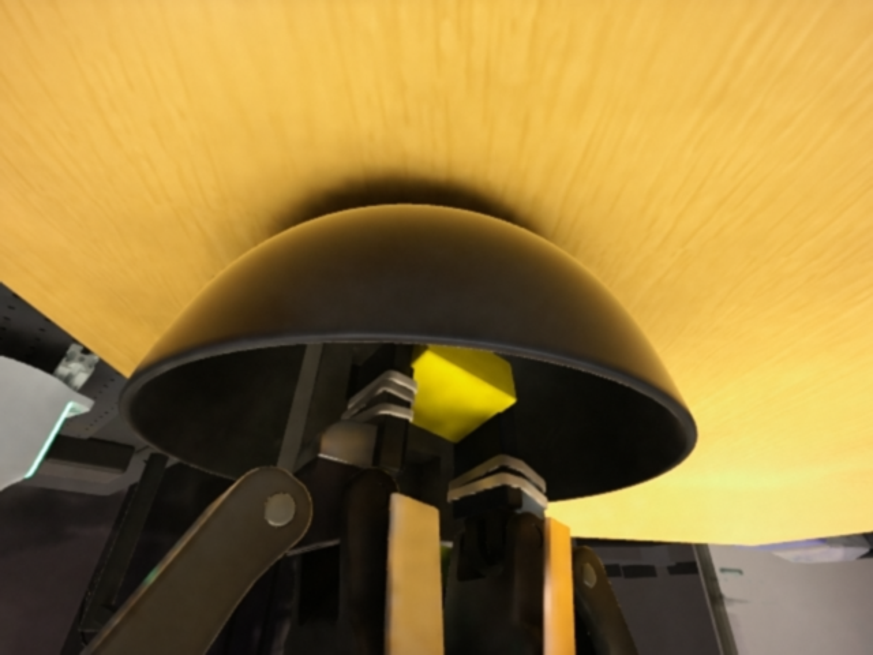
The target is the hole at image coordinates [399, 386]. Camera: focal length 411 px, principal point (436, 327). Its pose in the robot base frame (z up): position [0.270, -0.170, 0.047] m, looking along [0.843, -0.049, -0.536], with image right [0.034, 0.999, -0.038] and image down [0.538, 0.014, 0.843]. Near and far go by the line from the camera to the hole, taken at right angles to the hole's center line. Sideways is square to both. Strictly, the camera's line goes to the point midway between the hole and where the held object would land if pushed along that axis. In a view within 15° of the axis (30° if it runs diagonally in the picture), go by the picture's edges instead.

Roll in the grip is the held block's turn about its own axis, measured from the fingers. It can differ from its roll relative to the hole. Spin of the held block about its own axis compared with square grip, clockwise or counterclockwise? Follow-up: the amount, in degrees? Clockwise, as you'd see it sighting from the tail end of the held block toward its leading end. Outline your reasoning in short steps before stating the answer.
Across its leading end, its midline runs from (373, 384) to (456, 424)
Square in the fingers, that would run from (372, 388) to (456, 421)
So it's rolled about 5° clockwise
=> 5° clockwise
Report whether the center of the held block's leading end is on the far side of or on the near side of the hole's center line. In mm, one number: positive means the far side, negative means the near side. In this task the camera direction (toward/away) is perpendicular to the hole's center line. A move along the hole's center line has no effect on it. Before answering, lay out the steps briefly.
Leading end at (416, 405), hole at (399, 386)
Gap along the axis ≈ 14.7 mm
Pushed straight in, it lands at (396, 418)
Its miss has a component of 20.2 px to the near side
Scale that way ≈ 2.43 px/mm
Offset = 20.2 / 2.43 = 8.3 mm
=> -8.3
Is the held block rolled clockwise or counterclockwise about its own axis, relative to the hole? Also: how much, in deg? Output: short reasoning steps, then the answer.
Across its leading end, its midline runs from (373, 384) to (456, 424)
Matched to the hole, that would run from (372, 390) to (455, 419)
So it's rolled about 7° clockwise
=> 7° clockwise
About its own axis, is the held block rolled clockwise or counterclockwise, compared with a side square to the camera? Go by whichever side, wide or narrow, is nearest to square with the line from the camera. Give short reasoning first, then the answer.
Across its leading end, its midline runs from (373, 384) to (456, 424)
Square to the camera, that would run from (385, 366) to (449, 446)
So it's rolled about 36° counterclockwise
=> Counterclockwise
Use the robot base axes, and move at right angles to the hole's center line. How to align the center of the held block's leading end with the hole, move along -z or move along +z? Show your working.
Move toward the bottom of the picture ≈ -8.7 mm, along [0.38, 0.58, 0.72]
Move to the far side ≈ 8.3 mm, along [0.40, 0.60, -0.69]
z: -8.7 × 0.72 + 8.3 × -0.69 = -12.0 mm
=> -z
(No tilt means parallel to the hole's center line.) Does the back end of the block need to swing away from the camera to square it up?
No
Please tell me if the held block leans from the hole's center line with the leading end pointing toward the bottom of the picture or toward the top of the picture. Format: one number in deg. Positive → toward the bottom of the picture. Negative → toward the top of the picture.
5
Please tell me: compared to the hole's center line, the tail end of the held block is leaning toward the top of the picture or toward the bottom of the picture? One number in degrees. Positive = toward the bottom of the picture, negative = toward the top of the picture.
-5
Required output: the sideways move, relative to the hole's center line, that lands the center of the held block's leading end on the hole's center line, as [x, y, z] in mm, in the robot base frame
[0.0, -0.1, -12.1]
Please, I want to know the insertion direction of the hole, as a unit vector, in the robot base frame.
[0.84, -0.55, 0.00]
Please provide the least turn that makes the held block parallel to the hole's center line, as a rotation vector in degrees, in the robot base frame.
[8, 12, 7]
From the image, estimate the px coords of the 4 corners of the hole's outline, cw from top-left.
(354, 346), (444, 374), (442, 425), (344, 400)
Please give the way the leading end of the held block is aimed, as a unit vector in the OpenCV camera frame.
[-0.61, 0.59, 0.53]
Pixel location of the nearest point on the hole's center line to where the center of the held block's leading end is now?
(419, 371)
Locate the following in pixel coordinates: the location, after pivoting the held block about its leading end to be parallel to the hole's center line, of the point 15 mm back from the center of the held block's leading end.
(441, 390)
